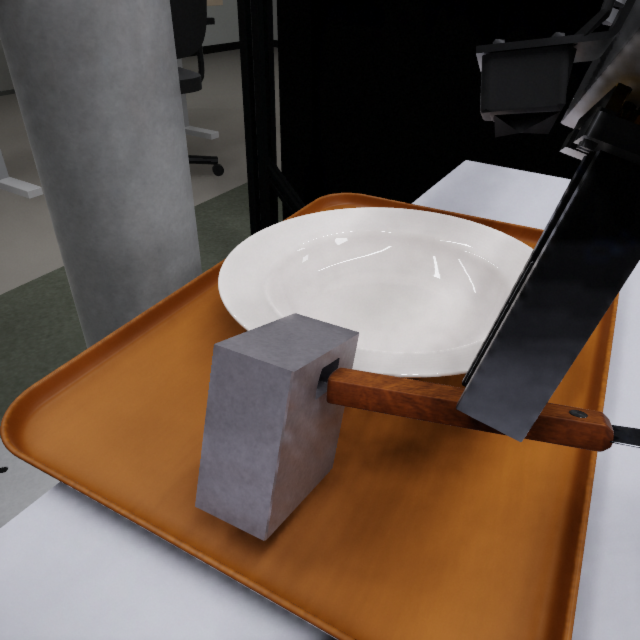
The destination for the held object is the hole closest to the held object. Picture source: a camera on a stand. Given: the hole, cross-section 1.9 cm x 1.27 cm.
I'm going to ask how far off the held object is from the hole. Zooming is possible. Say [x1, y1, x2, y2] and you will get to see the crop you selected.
[300, 300, 480, 480]
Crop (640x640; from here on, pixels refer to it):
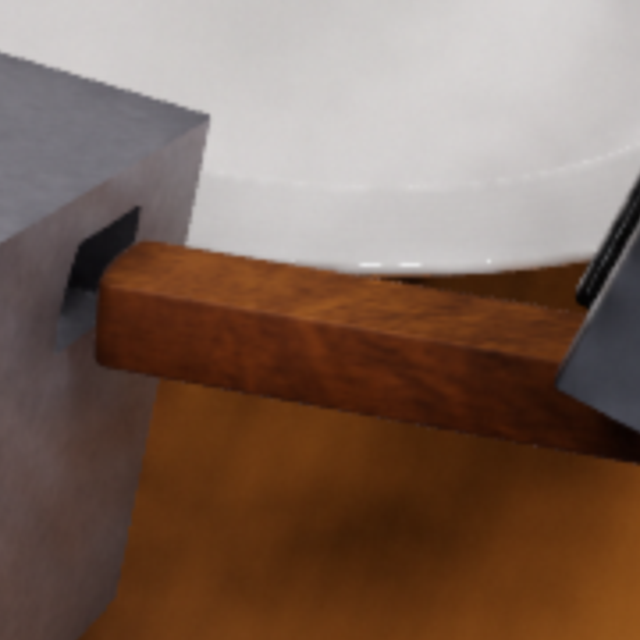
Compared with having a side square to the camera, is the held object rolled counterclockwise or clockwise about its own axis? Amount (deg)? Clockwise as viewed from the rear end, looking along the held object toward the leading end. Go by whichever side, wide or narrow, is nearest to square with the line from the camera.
Counterclockwise, 24°
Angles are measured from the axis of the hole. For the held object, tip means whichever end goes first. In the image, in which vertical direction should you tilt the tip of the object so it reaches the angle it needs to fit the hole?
Up
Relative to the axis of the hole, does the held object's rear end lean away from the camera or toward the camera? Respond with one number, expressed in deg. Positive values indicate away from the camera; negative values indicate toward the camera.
4
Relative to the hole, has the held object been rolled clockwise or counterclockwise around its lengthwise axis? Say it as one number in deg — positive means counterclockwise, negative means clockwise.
2
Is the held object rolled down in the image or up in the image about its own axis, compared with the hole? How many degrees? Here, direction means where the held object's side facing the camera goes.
Down, 2°
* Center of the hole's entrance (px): (98, 278)
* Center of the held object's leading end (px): (106, 299)
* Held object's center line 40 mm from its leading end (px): (476, 365)
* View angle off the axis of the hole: 71°
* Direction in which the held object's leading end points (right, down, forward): [-0.95, -0.13, 0.29]
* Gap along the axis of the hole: 0.16 cm
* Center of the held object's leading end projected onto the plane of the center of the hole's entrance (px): (93, 294)
